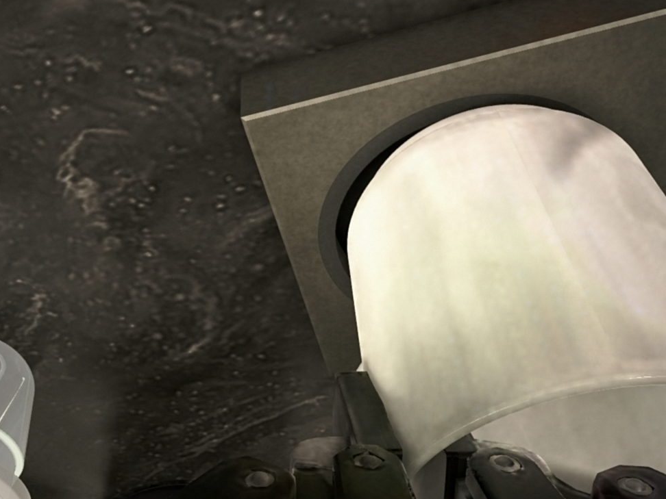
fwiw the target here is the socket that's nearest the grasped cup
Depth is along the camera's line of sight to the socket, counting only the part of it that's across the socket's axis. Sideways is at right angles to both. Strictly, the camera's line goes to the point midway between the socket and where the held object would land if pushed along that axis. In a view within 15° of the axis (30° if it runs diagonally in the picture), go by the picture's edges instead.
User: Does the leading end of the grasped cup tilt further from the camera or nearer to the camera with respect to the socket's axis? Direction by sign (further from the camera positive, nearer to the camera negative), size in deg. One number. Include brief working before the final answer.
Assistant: Leading end at [482, 207]
50 mm back along its center line: [535, 345]
If it were straight, that would be at [534, 344]
The difference has a component of 1.1 px further from the camera
At about 2.8 px/mm, that's 1.1 / 2.8 = 0.4 mm
Its back end leans asin(0.4 / 50) = 0° that way
Answer: 0
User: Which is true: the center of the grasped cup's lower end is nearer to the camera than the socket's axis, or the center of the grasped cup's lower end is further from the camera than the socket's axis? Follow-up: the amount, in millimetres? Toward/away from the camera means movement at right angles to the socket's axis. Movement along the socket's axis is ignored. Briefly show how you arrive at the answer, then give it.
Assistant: Leading end at [482, 207], socket at [469, 226]
Gap along the axis ≈ 3.0 mm
Pushed straight in, it lands at [480, 200]
Its miss has a component of 21.7 px nearer to the camera
Scale that way ≈ 2.64 px/mm
Offset = 21.7 / 2.64 = 8.2 mm
Answer: Nearer, 8.2 mm
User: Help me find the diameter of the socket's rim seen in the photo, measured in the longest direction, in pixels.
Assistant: 282 px
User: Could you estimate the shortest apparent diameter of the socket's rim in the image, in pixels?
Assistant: 199 px
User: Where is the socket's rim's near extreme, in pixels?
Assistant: [431, 123]
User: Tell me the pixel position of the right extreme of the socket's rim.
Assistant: [610, 180]
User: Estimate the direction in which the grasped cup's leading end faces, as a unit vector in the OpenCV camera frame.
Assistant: [0.02, -0.67, 0.74]
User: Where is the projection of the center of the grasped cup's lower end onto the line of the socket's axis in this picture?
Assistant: [471, 233]
